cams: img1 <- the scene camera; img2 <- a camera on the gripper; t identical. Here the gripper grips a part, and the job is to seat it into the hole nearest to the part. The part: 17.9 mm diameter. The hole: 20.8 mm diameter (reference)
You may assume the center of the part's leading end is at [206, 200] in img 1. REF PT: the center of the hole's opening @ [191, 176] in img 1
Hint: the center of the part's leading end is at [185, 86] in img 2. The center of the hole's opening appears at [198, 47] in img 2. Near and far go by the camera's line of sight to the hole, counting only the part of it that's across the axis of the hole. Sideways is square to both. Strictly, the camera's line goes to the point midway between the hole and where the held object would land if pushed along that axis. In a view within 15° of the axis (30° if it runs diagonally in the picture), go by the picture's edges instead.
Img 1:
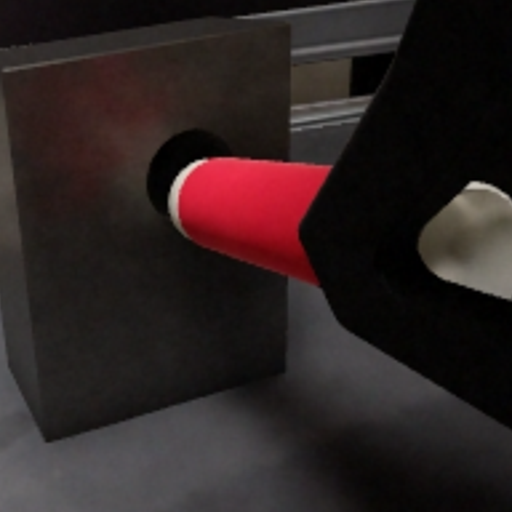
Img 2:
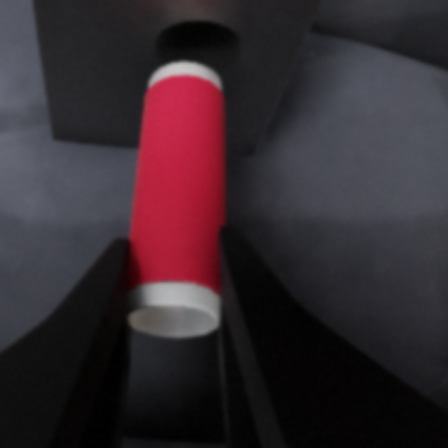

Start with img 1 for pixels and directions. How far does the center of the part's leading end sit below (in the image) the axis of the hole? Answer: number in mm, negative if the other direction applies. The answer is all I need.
3
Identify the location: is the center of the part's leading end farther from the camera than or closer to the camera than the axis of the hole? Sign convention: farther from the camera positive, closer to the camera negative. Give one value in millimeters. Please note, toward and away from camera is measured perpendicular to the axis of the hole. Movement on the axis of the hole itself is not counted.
-1
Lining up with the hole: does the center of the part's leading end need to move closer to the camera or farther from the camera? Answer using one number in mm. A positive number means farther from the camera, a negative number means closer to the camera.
1
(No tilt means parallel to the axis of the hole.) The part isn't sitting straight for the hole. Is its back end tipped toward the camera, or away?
Toward
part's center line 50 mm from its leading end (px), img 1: [417, 245]
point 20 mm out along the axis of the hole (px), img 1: [248, 204]
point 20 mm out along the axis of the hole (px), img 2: [196, 121]
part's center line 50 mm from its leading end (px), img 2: [174, 285]
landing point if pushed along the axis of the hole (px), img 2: [186, 51]
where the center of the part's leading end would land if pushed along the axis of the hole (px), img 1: [180, 187]
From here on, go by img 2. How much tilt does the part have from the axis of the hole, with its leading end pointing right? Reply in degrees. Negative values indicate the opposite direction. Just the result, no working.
0
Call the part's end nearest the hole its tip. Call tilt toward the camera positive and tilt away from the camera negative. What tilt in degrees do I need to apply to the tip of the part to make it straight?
+11°
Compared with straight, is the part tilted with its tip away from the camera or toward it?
It's tilted with its tip away from the camera.
